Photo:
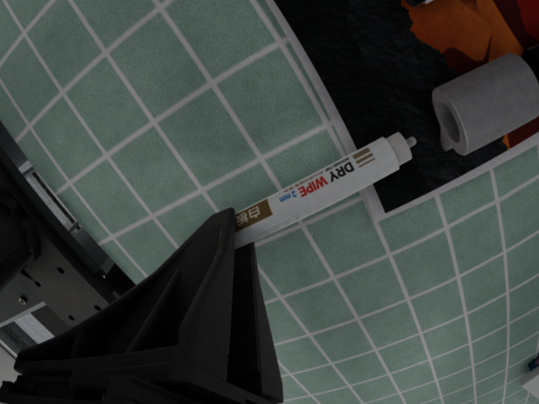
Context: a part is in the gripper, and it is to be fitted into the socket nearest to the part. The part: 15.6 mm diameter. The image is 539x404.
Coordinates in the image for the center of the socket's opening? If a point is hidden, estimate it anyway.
[448, 122]

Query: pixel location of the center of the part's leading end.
[415, 139]

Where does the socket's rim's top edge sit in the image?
[439, 101]

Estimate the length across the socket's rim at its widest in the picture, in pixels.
45

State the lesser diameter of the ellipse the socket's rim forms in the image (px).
13

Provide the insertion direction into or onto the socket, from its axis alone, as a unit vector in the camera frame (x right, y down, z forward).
[0.84, -0.40, -0.37]

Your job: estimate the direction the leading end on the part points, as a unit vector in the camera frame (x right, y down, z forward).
[0.85, -0.45, -0.28]

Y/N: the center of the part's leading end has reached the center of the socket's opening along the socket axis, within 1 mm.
no

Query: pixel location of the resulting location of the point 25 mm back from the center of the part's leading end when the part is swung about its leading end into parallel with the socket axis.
[365, 162]

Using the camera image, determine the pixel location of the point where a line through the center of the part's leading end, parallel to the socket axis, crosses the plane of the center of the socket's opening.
[449, 123]

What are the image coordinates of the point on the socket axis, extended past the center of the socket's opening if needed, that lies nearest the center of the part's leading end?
[415, 138]

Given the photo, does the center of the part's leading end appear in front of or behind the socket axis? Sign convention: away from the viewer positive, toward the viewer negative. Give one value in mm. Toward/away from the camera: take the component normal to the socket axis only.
0.1

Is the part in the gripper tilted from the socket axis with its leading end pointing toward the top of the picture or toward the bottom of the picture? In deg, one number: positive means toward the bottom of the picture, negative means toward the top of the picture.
-4

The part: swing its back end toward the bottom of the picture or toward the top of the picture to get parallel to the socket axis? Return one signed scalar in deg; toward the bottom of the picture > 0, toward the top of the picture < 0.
-4

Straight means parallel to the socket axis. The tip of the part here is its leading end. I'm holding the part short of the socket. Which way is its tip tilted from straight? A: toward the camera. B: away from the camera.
B

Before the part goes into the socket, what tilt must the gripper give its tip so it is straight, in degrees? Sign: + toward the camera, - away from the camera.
+5°
